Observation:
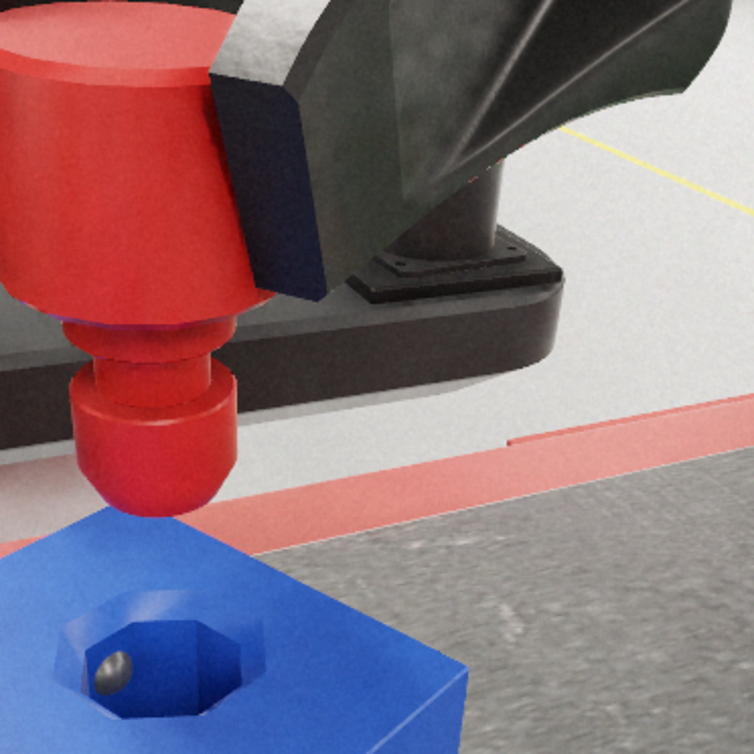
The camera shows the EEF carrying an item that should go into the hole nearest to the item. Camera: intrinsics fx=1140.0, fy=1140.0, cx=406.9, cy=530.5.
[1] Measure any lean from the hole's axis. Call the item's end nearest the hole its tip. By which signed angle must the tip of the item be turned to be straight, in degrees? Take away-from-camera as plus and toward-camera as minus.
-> -2°
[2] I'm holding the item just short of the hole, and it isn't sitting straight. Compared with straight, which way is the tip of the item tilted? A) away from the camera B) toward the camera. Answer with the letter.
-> A
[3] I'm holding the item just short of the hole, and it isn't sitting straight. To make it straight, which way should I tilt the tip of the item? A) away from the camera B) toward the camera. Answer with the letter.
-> B
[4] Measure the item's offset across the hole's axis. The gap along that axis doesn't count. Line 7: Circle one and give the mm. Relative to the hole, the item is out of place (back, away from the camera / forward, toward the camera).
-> Back, away from the camera, 4.8 mm
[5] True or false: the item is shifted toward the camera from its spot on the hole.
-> False
